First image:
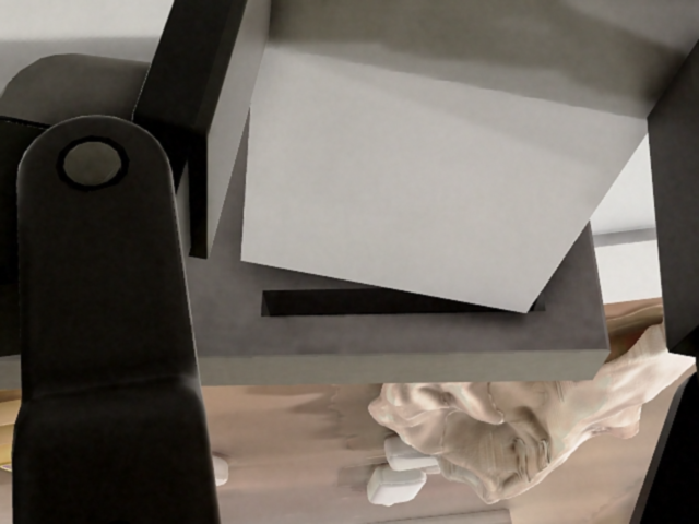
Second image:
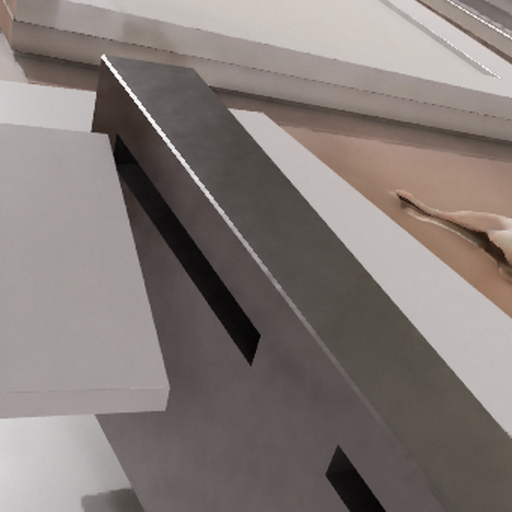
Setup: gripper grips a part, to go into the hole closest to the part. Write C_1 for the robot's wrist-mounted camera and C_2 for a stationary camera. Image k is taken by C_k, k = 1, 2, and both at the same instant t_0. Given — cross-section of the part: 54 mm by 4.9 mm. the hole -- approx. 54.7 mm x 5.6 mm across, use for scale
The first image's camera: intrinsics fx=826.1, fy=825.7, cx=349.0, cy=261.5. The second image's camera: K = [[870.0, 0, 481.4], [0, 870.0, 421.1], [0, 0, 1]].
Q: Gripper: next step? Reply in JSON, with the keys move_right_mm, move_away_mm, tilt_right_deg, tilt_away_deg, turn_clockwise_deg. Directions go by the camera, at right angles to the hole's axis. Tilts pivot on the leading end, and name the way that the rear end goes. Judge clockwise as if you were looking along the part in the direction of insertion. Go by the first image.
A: {"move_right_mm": 3.1, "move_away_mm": -1.4, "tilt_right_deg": -10, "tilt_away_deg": -5, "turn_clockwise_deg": -8}
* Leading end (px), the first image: [386, 276]
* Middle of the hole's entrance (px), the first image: [402, 300]
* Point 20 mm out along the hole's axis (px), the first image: [403, 251]
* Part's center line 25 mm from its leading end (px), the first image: [414, 196]
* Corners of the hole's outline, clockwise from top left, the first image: [262, 290], [542, 285], [545, 311], [260, 316]
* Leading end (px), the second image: [133, 259]
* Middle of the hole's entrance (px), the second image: [178, 239]
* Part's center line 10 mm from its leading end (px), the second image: [58, 256]
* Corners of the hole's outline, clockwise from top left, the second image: [116, 132], [260, 335], [251, 366], [111, 162]
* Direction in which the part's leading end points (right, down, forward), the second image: [0.85, -0.06, 0.52]
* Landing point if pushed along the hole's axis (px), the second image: [183, 259]
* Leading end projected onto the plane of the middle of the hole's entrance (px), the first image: [386, 294]

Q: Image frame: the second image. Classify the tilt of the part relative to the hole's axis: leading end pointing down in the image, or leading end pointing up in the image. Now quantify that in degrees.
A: 2° down

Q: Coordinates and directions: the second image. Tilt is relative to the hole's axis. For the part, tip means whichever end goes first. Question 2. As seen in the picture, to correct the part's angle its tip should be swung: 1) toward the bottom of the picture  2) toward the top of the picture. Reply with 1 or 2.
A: 2
